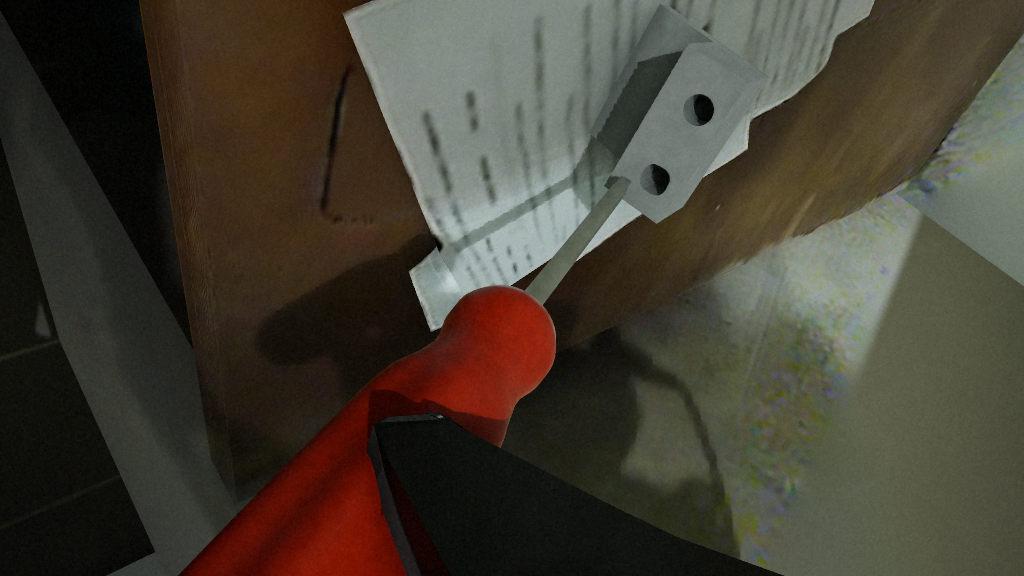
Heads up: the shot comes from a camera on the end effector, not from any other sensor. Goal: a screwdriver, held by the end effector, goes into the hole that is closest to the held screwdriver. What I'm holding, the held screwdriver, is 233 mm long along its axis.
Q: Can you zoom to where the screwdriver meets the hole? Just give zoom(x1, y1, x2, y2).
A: zoom(560, 90, 700, 230)
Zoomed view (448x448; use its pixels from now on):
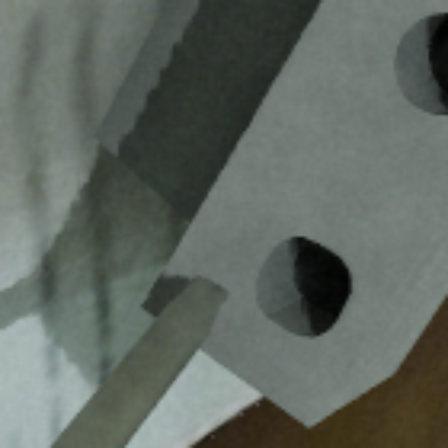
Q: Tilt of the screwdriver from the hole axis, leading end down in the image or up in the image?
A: up
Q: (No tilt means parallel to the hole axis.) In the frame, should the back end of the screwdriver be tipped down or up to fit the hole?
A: up
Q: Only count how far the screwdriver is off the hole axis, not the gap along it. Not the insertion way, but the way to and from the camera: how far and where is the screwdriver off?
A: 7.8 mm too far from the camera
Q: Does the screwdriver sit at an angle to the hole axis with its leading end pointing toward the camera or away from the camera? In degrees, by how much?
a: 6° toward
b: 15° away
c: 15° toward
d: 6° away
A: d
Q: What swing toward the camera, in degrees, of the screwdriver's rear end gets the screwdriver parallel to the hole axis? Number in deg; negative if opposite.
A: -6
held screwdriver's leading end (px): (215, 286)
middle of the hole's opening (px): (302, 287)
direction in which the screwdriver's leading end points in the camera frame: [0.35, -0.40, 0.85]
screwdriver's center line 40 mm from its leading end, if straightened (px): (66, 353)
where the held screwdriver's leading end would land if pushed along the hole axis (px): (229, 280)
